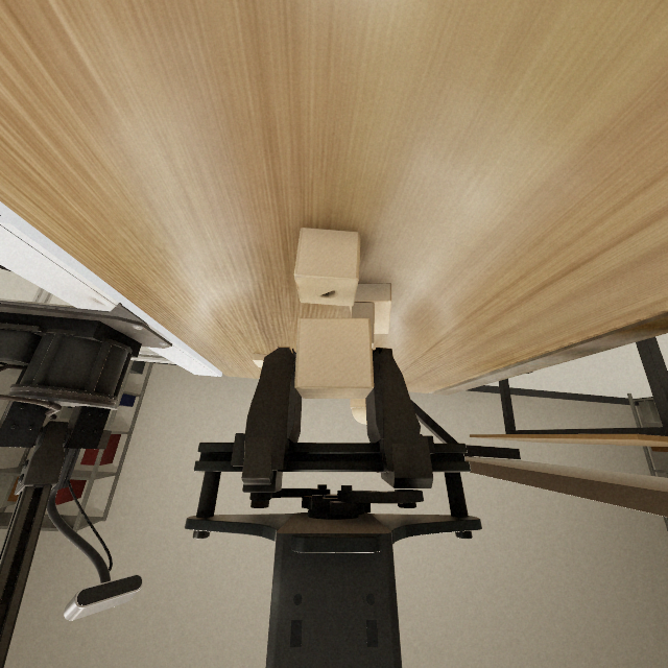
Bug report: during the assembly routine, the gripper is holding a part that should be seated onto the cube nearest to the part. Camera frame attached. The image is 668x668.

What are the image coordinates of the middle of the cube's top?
[326, 293]

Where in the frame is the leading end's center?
[334, 330]

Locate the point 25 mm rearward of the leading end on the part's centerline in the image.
[334, 383]

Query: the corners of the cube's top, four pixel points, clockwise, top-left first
[293, 275], [359, 280], [353, 307], [299, 303]

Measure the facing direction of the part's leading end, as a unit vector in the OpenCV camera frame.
[0.00, -0.94, 0.35]

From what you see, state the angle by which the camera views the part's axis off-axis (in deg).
69°

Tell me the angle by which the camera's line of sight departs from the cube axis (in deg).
62°

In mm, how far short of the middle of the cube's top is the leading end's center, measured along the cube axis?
23.7 mm

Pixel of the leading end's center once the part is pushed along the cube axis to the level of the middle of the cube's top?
[337, 286]

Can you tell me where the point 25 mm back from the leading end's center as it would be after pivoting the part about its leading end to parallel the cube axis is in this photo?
[330, 383]

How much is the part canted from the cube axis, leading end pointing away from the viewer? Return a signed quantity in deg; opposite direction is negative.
1

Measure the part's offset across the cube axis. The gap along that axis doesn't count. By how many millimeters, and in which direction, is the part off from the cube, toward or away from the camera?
7.8 mm toward the camera

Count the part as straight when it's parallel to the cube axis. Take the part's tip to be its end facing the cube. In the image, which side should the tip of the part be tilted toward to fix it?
Right

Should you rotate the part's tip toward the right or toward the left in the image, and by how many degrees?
Toward the right, 4°
